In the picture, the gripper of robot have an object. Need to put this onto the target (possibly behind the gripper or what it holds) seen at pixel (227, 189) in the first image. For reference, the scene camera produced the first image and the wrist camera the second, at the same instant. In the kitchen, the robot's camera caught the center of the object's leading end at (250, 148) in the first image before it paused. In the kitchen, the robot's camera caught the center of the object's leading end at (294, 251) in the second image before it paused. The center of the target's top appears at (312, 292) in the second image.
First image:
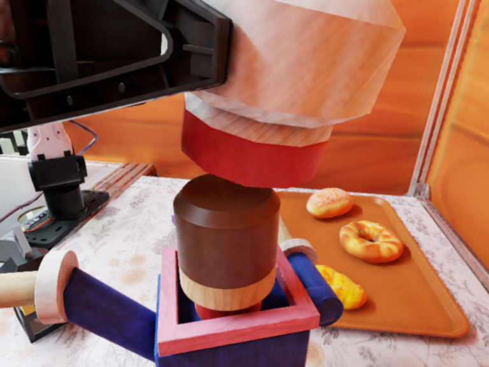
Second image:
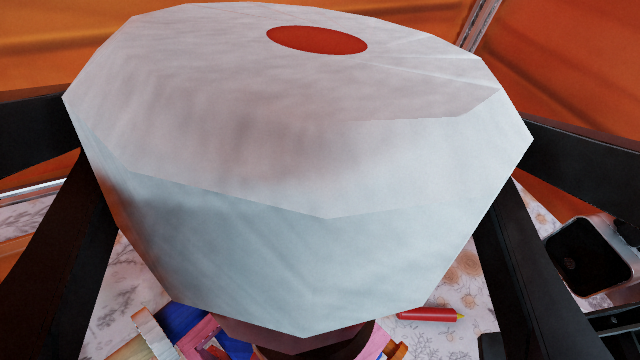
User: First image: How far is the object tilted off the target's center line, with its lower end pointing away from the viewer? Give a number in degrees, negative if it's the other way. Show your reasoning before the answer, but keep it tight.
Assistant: If it were straight, the object would be seen about 71° from end-on
It's seen about 64° from end-on
Its top leans 71 - 64 = 7° toward the viewer, so its lower end points away from the viewer
Final answer: 7
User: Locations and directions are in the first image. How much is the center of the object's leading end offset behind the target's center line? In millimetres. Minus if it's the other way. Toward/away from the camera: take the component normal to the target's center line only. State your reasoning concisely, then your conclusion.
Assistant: The first image: lower end at (250, 148), target at (227, 189)
The second image: lower end at (294, 251), target at (312, 292)
Let g be the gap along the axis, d the offset away from the first image's camera, and s the offset to the right in the first image
s ≈ 9.5 mm
In the first image it looks 16.4 mm out along the axis: 0.9 g + 0.44 d - 0.02 s = 16.4
In the second image it looks 9.2 mm out along the axis: 0.32 g - 0.75 d + 0.58 s = 9.2
Solving: g = 17.2 mm, d = 2.4 mm
Final answer: 2.4
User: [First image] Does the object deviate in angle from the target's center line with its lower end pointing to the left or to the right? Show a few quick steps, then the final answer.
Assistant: Lower end at (250, 148)
50 mm back along its center line: (282, 13)
If it were straight, that would be at (253, 10)
The difference has a component of 27.2 px to the right
At about 2.98 px/mm, that's 27.2 / 2.98 = 9.1 mm
Its top leans asin(9.1 / 50) = 10° that way, so its lower end points to the left
Final answer: Left
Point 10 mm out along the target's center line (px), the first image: (227, 167)
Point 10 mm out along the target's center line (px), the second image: (316, 282)
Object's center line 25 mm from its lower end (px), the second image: (301, 188)
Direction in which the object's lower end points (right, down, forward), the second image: [-0.12, 0.78, 0.62]
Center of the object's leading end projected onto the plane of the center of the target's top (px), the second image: (291, 273)
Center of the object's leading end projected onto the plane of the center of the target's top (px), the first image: (249, 186)
